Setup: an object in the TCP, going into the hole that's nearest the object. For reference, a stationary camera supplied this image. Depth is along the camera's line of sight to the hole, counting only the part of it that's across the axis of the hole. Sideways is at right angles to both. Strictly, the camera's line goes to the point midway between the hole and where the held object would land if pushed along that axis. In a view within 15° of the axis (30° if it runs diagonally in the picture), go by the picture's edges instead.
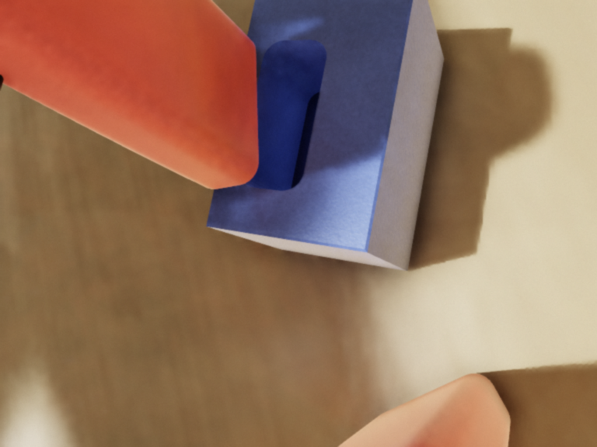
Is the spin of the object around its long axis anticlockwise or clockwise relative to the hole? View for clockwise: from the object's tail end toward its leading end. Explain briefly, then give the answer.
Across its leading end, its midline runs from [227, 42] to [229, 187]
Matched to the hole, that would run from [244, 39] to [211, 188]
So it's rolled about 15° anticlockwise
So: Anticlockwise
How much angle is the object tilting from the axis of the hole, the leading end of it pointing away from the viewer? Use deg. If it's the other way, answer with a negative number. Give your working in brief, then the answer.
Leading end at [228, 112]
50 mm back along its center line: [91, 10]
If it were straight, that would be at [91, 13]
The difference has a component of 1.9 px away from the viewer
At about 3.6 px/mm, that's 1.9 / 3.6 = 0.5 mm
Its tail end leans asin(0.5 / 50) = 1° that way, so its leading end points toward the viewer
So: -1
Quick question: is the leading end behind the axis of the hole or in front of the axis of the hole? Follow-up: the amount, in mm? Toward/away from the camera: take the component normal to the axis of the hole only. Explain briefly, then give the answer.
Leading end at [228, 112], hole at [282, 113]
Gap along the axis ≈ 11.7 mm
Pushed straight in, it lands at [248, 127]
Its miss has a component of 18.4 px away from the viewer
Scale that way ≈ 2.86 px/mm
Offset = 18.4 / 2.86 = 6.4 mm
So: 6.4 mm behind
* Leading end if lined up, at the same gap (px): [264, 97]
